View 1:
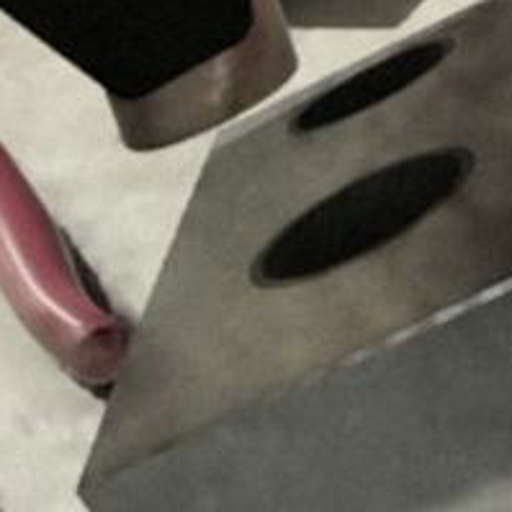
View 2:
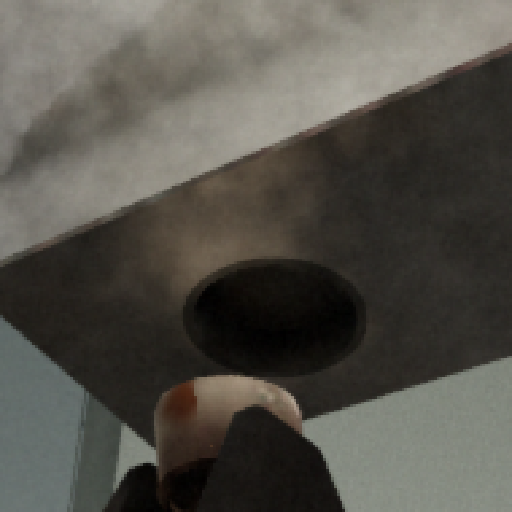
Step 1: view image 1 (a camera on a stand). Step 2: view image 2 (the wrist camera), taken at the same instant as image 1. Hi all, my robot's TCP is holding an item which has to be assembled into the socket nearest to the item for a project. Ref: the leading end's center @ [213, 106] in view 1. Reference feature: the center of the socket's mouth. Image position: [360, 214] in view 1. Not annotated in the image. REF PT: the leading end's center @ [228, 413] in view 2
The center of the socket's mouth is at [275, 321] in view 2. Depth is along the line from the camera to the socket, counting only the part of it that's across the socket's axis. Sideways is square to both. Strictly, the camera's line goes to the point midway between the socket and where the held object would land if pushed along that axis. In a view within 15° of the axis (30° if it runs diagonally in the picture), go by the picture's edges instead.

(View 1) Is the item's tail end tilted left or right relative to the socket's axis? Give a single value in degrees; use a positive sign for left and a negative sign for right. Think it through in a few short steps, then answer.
Leading end at [213, 106]
10 mm back along its center line: [172, 19]
If it were straight, that would be at [167, 21]
The difference has a component of 5.9 px right
At about 9.84 px/mm, that's 5.9 / 9.84 = 0.6 mm
Its tail end leans asin(0.6 / 10) = 3° that way, so its leading end points left
Answer: -3
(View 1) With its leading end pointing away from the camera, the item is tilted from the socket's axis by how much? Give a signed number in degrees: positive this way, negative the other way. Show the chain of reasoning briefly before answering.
If it were straight, the item would be seen about 79° from end-on
It's seen about 77° from end-on
Its tail end leans 79 - 77 = 2° closer to the camera, so its leading end points farther from the camera
Answer: +2
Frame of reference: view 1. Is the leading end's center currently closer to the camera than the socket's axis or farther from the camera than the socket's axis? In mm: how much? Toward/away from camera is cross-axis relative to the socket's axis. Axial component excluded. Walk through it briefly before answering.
View 1: leading end at [213, 106], socket at [360, 214]
View 2: leading end at [228, 413], socket at [275, 321]
Let g be the gap along the axis, d the offset away from view 1's camera, and s the offset to the right in view 1
s ≈ -7.9 mm
In view 1 it looks 17.0 mm out along the axis: 0.95 g + 0.3 d + 0.01 s = 17.0
In view 2 it looks -6.9 mm across the axis (right is positive): 0.78 d + 0.62 s = -6.9
Solving: g = 18.8 mm, d = -2.6 mm
Answer: 2.6 mm closer
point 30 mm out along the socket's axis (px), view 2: [283, 501]
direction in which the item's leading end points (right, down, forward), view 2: [-0.04, -0.90, 0.43]
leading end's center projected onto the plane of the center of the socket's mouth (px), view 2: [226, 303]
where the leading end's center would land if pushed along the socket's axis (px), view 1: [300, 257]
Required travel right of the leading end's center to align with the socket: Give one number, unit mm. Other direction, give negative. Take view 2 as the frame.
+7.0
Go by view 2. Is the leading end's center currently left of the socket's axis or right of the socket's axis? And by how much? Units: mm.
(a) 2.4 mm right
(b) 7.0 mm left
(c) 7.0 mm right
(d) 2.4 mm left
b
